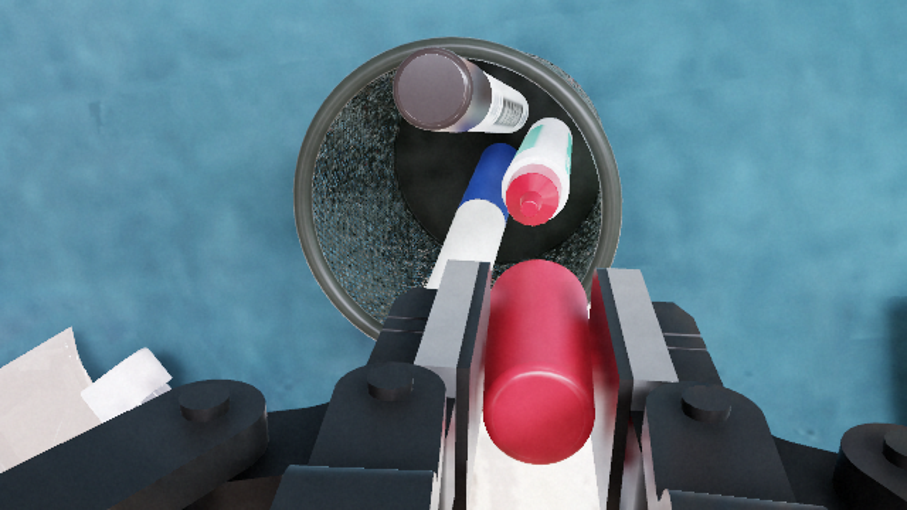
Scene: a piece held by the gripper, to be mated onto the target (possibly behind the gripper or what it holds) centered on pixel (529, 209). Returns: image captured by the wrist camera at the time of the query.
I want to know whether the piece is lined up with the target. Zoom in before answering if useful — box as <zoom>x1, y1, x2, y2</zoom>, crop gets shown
<zoom>420, 130, 650, 360</zoom>
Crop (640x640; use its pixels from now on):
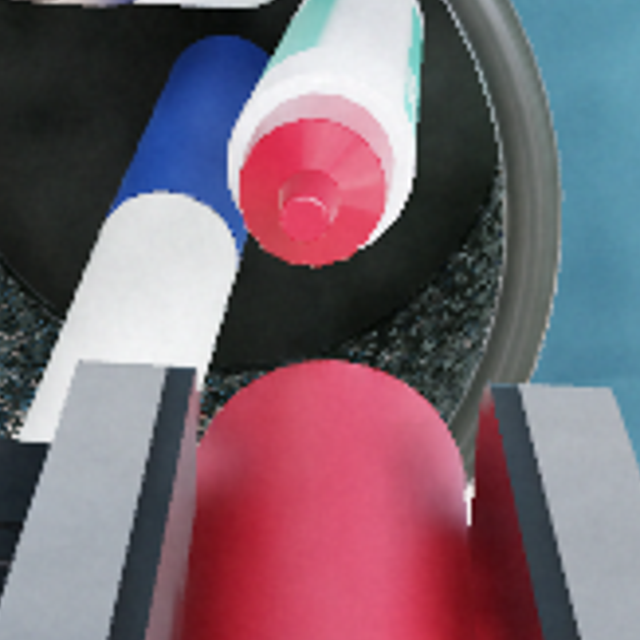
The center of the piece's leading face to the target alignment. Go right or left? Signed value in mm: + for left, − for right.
5.1
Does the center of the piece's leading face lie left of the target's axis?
No
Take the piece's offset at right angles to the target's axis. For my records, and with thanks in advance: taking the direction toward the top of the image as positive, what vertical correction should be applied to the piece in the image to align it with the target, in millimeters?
+10.6 mm
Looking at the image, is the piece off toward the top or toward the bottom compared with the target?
It's off toward the bottom of the image.
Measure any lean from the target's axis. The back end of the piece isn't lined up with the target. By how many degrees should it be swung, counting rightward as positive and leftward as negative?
-5°
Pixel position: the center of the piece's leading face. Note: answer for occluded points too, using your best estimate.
(327, 492)
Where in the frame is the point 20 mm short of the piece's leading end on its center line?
(328, 609)
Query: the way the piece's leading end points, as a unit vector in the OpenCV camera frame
[0.10, -0.26, 0.96]
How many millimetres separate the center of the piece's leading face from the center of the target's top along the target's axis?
Hard to tell from nearly end-on: probably 20 to 38 mm. A look from the side would help.
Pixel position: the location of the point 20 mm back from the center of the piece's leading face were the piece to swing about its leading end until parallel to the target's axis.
(296, 604)
